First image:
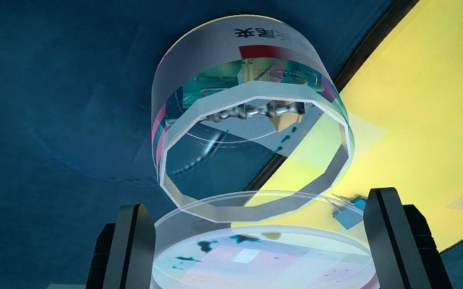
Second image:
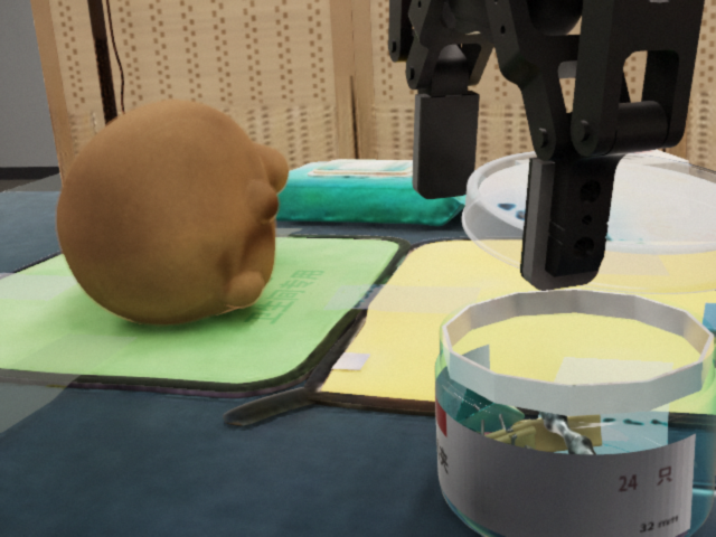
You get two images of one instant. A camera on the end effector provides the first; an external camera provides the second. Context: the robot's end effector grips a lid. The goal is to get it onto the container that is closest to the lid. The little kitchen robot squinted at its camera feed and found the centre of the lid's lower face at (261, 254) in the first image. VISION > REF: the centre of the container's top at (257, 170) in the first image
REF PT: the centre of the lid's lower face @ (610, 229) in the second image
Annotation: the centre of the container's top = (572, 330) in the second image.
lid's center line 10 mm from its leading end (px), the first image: (262, 276)
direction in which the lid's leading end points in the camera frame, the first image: [0.00, -0.76, 0.65]
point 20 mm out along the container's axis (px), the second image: (572, 278)
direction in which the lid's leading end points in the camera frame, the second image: [-0.02, 0.91, 0.41]
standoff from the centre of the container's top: 38 mm
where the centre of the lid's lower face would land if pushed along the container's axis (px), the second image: (608, 330)
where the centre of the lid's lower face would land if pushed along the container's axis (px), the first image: (247, 186)
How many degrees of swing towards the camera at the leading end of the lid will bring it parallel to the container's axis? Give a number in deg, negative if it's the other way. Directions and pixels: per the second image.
6
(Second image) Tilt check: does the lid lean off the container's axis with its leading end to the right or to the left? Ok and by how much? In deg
left, 6 degrees
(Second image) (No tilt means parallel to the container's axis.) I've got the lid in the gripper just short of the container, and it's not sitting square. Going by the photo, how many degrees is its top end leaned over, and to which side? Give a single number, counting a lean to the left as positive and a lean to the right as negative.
-6°
